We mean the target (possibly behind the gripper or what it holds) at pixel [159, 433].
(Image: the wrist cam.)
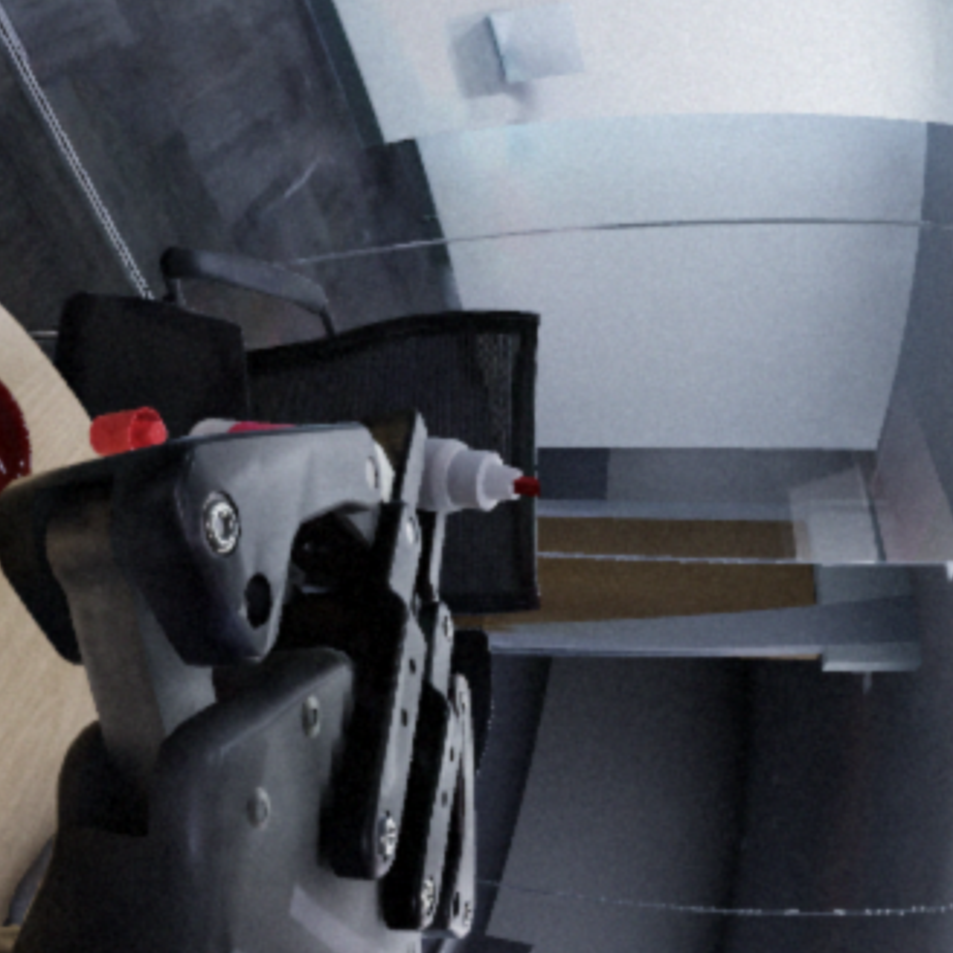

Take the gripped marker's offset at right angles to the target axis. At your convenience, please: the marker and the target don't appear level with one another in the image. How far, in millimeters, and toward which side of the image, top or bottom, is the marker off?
Toward the bottom, 5 mm
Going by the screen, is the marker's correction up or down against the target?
The correction is up on the screen.
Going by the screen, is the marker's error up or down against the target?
The error is down on the screen.
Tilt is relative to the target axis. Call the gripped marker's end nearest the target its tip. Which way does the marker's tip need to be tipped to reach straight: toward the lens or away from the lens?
Toward the lens, by 16°.
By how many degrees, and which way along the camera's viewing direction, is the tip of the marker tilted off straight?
16° away from the camera
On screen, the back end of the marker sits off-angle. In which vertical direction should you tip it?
Up
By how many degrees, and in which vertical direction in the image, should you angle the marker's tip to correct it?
5° down
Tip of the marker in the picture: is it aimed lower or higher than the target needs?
higher
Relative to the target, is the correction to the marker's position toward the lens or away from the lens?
Away from the lens
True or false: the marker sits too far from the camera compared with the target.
False
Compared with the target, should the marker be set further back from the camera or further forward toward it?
Further back
